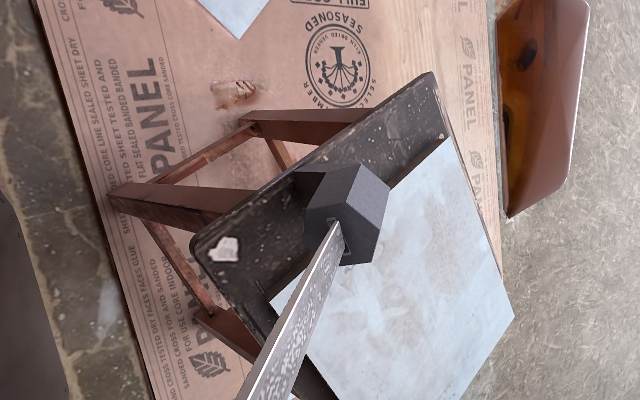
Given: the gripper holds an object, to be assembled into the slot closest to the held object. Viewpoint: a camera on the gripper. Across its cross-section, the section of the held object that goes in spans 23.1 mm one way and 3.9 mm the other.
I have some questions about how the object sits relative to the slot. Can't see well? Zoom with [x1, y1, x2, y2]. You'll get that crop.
[220, 140, 420, 340]
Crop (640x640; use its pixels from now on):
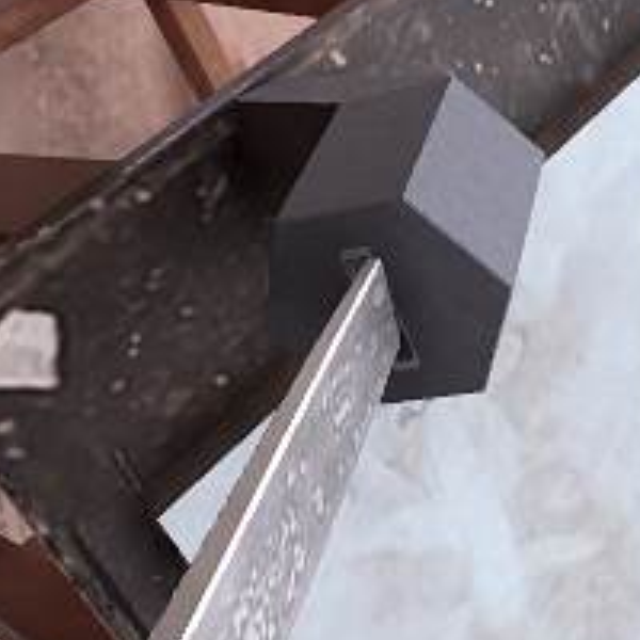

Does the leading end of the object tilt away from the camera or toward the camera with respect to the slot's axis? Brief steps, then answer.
Leading end at [383, 302]
50 mm back along its center line: [283, 519]
If it were straight, that would be at [303, 511]
The difference has a component of 15.6 px away from the camera
At about 4.52 px/mm, that's 15.6 / 4.52 = 3.5 mm
Its rear end leans asin(3.5 / 50) = 4° that way, so its leading end points toward the camera
=> toward

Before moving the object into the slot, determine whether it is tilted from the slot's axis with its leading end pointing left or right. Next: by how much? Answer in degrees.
right, 3 degrees

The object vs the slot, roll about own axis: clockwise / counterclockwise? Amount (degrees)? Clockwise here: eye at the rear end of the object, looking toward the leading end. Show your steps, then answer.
Across its leading end, its midline runs from [375, 301] to [391, 302]
Matched to the slot, that would run from [375, 303] to [390, 301]
So it's rolled about 11° clockwise
=> clockwise, 11 degrees

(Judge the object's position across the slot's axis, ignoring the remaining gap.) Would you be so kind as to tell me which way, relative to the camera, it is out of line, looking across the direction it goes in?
Toward the camera

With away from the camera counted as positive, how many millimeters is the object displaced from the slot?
-6.4 mm
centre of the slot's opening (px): [380, 310]
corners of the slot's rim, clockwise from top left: [343, 259], [369, 254], [416, 359], [391, 363]
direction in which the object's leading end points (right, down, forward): [0.33, -0.56, 0.76]
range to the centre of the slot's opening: 21.4 cm
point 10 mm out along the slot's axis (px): [367, 344]
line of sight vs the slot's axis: 40 degrees
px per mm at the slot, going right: 5.4
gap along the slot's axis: 5.2 mm
